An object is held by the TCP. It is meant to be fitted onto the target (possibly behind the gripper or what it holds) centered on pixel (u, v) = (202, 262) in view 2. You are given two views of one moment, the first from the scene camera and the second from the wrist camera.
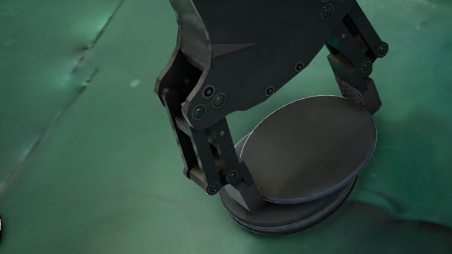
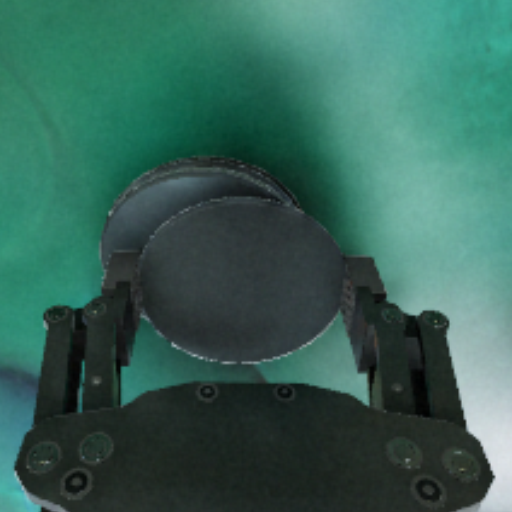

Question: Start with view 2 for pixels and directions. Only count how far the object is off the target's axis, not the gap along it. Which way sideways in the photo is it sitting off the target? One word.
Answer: right

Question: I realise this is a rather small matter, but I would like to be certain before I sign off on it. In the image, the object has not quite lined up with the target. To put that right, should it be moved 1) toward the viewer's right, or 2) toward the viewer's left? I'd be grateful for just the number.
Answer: 2

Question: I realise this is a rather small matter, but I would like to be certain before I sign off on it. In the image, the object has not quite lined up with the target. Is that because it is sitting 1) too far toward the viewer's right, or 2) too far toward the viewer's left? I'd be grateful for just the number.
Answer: 1

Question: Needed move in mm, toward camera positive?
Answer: 4.9 mm

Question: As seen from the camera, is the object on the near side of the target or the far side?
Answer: far
